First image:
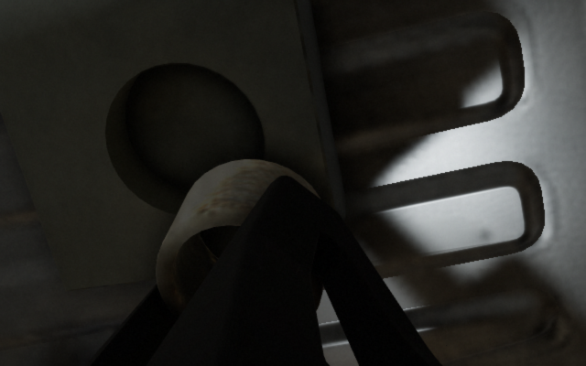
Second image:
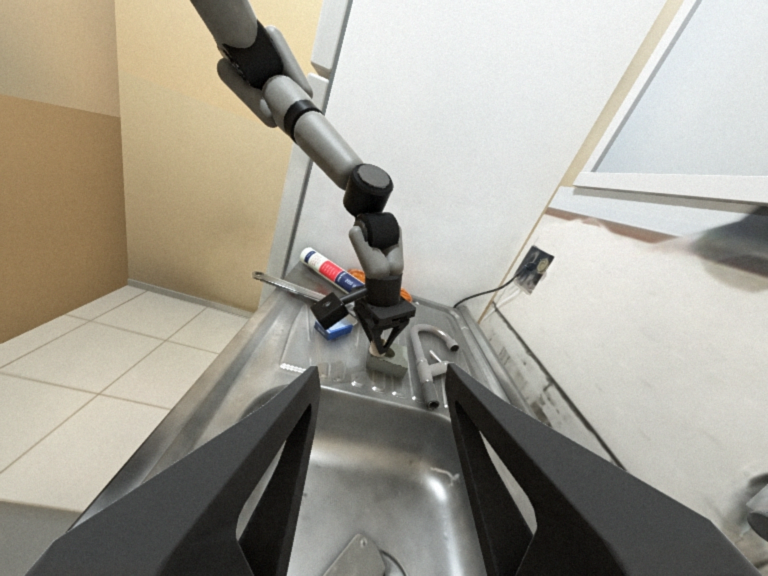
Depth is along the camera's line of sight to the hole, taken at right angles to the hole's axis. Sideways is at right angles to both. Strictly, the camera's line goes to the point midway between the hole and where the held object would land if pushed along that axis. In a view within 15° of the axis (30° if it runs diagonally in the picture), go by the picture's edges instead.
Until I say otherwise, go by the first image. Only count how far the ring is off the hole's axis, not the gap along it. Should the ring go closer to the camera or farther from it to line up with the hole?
Closer
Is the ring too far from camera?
Yes
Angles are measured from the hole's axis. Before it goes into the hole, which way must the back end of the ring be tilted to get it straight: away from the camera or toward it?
The back end must be tilted 6° toward the camera.
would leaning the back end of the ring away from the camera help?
no
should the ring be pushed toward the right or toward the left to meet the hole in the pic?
toward the left
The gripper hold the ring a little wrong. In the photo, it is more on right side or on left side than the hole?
Right side
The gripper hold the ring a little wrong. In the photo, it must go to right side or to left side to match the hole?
Left side
